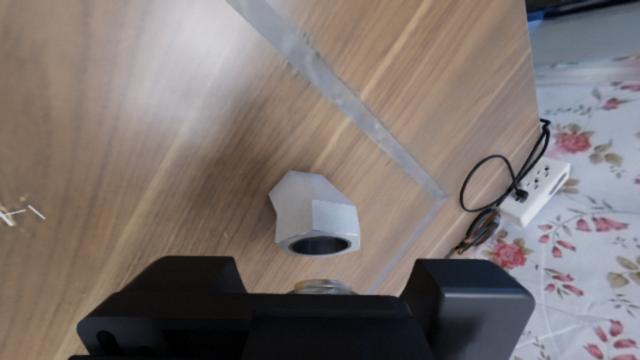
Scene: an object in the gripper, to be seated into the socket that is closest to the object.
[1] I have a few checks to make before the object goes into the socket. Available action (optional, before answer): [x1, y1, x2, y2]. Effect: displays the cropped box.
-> [260, 210, 380, 330]
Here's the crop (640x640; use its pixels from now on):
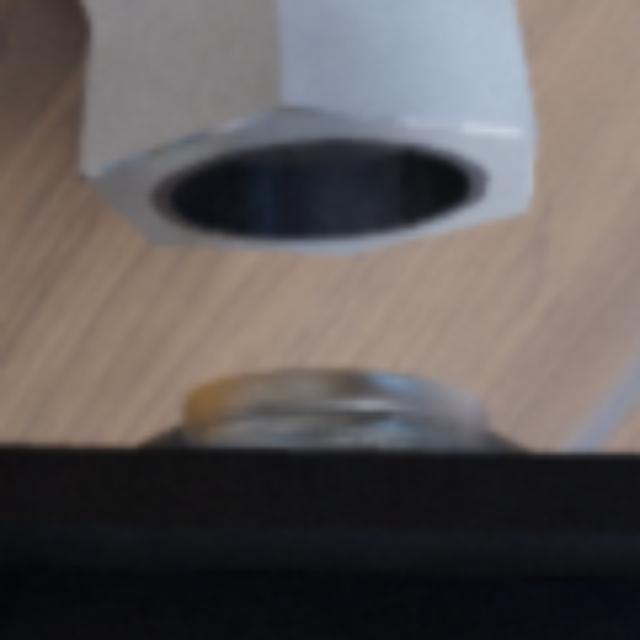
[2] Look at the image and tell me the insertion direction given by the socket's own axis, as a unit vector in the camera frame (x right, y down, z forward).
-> [-0.05, -0.81, 0.58]
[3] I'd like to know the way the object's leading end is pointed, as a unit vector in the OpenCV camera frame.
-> [0.03, -0.76, 0.65]
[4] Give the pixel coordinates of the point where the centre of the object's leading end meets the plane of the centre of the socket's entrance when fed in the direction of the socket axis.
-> (326, 193)
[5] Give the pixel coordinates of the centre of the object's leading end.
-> (337, 406)
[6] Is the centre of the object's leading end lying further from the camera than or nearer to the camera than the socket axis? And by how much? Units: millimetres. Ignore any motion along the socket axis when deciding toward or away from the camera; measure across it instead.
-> Hard to tell from this view: somewhere between 11 mm nearer and 1 mm further. I'd look again from closer, or from another side.
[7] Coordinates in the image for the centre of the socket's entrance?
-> (321, 197)
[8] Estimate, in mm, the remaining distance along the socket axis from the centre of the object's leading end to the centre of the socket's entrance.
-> 28 mm
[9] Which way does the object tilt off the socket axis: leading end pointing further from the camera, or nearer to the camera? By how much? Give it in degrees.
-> Further, 5°
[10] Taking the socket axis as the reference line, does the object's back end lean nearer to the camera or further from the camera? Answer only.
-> Nearer
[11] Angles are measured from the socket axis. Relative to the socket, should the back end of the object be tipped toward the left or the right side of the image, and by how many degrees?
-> Toward the right side, 4 degrees
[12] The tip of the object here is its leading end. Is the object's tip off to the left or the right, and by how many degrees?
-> The right, 4°
